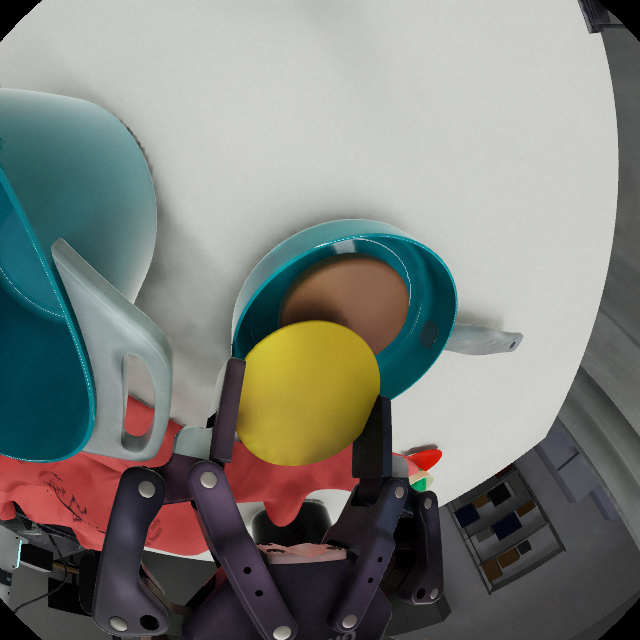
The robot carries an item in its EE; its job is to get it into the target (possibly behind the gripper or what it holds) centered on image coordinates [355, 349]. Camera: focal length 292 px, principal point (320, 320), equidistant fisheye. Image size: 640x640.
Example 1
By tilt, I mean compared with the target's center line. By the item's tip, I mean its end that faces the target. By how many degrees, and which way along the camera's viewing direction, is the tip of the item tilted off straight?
22.9° away from the camera
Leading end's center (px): (309, 399)
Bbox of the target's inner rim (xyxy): [235, 236, 454, 419]
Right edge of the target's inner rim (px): (455, 306)
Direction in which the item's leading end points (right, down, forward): [-0.36, -0.15, 0.92]
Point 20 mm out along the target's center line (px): (371, 380)
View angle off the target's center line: 47.4°
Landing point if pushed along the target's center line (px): (300, 367)
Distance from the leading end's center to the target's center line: 2.7 cm
